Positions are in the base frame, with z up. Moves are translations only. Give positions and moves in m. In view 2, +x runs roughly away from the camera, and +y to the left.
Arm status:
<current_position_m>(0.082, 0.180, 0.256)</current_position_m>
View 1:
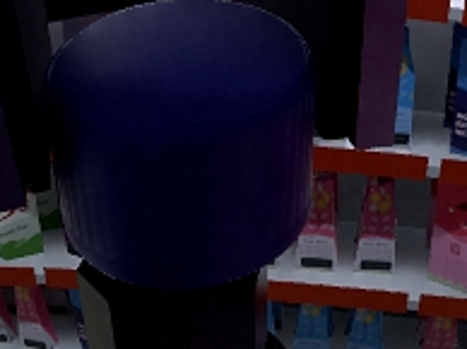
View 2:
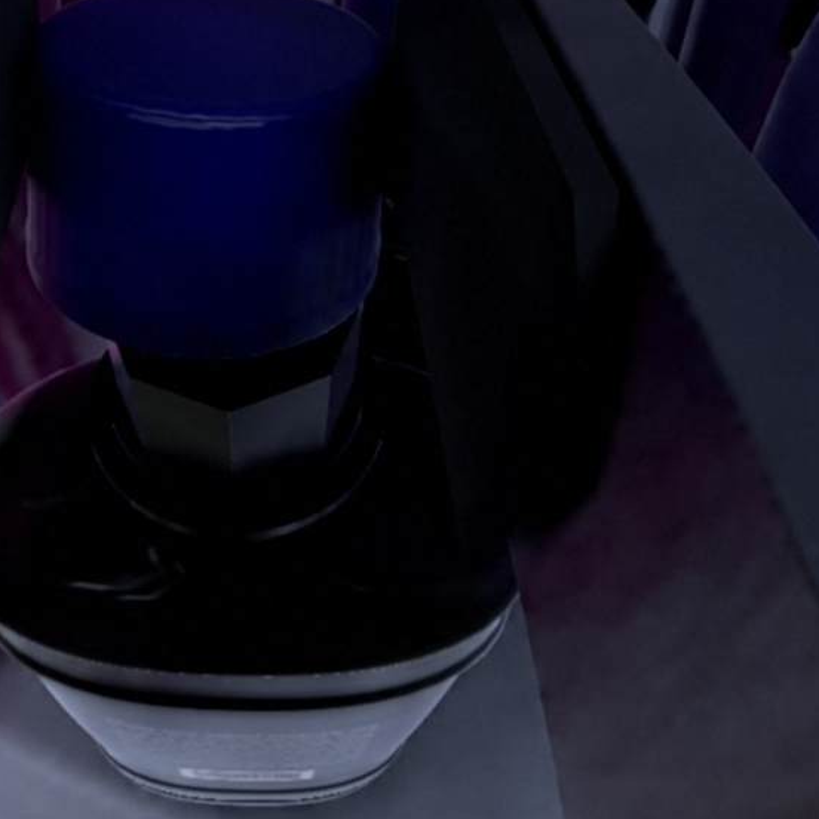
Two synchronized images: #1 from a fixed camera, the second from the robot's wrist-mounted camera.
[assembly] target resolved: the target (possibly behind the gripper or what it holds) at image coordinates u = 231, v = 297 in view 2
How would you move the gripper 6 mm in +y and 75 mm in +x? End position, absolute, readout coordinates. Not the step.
(0.157, 0.186, 0.256)
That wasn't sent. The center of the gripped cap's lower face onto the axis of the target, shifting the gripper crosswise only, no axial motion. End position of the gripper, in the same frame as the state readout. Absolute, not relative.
(0.082, 0.178, 0.256)
